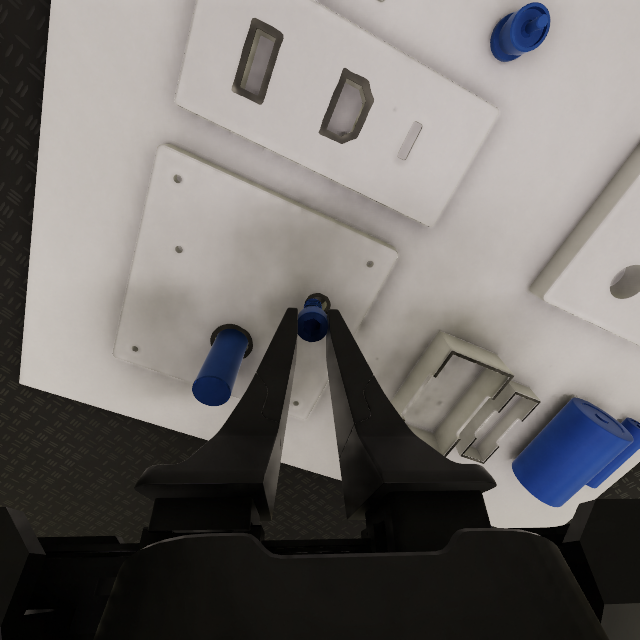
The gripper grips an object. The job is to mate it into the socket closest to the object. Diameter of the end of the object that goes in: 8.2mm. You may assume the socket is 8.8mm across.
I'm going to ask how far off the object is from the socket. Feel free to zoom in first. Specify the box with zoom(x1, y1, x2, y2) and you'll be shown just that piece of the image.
zoom(260, 260, 360, 360)
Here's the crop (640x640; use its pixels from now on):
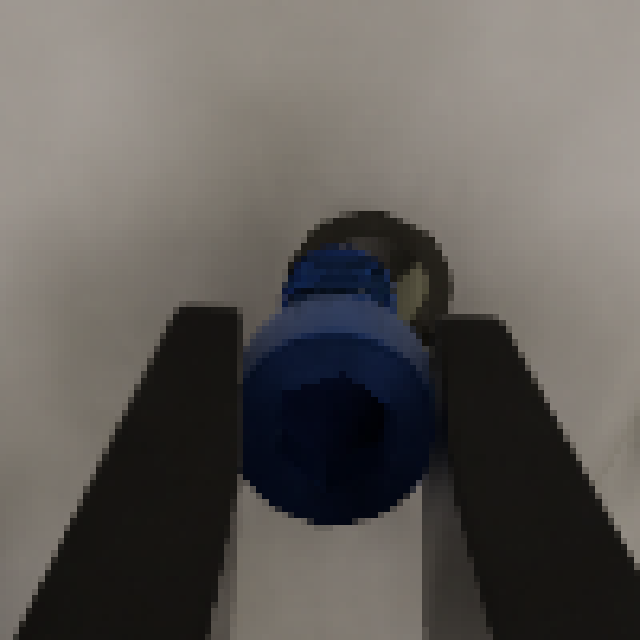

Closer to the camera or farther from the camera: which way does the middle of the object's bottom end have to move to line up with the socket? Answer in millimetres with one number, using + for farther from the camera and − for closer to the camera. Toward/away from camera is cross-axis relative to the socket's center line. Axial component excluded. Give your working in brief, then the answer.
Leading end at (338, 297), socket at (369, 289)
Gap along the axis ≈ 7.6 mm
Pushed straight in, it lands at (338, 255)
Its miss has a component of 34.1 px closer to the camera
Scale that way ≈ 11.96 px/mm
Offset = 34.1 / 11.96 = 2.9 mm
Answer: 2.9

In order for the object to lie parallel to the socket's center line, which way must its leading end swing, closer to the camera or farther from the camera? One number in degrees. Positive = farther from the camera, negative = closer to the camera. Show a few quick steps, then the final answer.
If it were straight, the object would be seen about 25° from end-on
It's seen about 17° from end-on
Its rear end leans 25 - 17 = 8° closer to the camera, so its leading end points farther from the camera
Answer: -8
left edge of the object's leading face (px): (281, 297)
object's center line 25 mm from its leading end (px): (334, 414)
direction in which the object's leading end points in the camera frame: [-0.01, -0.33, 0.94]
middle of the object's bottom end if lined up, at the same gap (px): (370, 332)
